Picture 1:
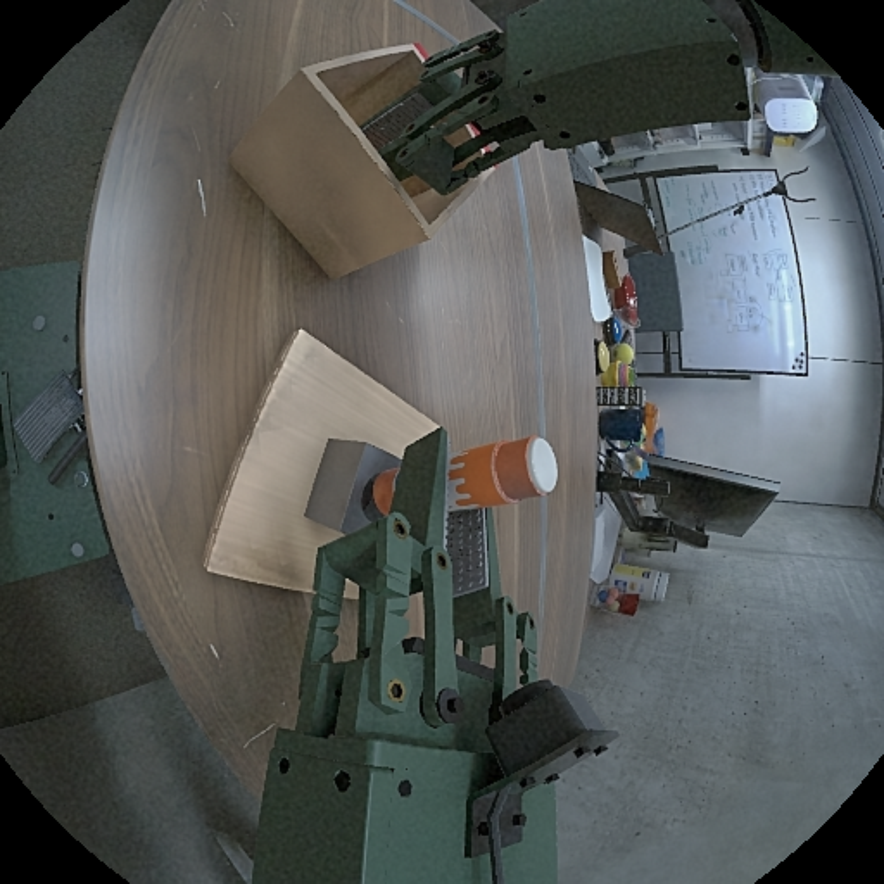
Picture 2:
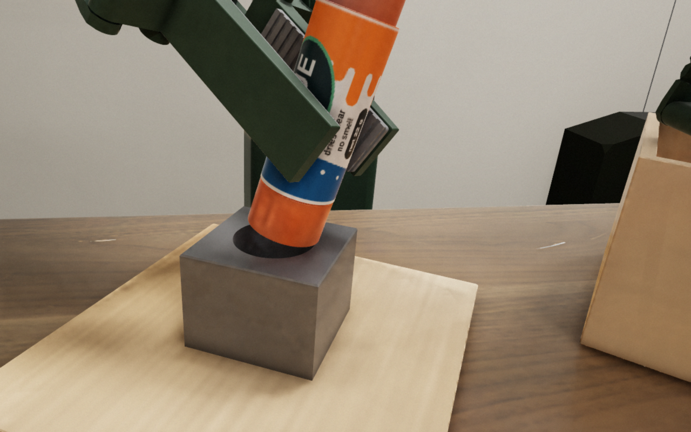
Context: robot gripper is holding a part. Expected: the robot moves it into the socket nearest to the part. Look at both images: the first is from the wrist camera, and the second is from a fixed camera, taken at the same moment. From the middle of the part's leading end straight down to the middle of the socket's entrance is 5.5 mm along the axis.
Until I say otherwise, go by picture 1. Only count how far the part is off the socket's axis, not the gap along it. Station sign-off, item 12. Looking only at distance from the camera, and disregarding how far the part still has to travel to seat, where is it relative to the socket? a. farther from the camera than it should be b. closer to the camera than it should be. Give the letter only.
a

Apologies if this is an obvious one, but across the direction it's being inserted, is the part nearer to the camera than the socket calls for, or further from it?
further

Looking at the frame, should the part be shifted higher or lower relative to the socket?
Lower

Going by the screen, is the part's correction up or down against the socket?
The correction is down on the screen.

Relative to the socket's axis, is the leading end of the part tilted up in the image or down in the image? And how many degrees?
15° down

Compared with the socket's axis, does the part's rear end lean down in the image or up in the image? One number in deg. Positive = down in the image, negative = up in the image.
-15

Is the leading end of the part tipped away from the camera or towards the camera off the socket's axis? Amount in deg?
5° away
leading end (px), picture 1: (392, 493)
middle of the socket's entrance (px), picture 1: (382, 498)
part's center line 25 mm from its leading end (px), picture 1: (423, 488)
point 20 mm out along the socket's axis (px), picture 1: (407, 504)
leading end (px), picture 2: (283, 228)
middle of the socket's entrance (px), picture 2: (274, 238)
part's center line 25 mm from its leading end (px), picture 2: (305, 166)
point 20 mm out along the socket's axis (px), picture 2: (275, 188)
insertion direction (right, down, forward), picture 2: [-0.08, 0.91, 0.40]
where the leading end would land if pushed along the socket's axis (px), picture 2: (283, 241)
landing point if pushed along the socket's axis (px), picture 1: (385, 492)

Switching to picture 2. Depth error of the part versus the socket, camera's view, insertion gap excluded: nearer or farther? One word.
nearer

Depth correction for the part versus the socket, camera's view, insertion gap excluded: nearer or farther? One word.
farther
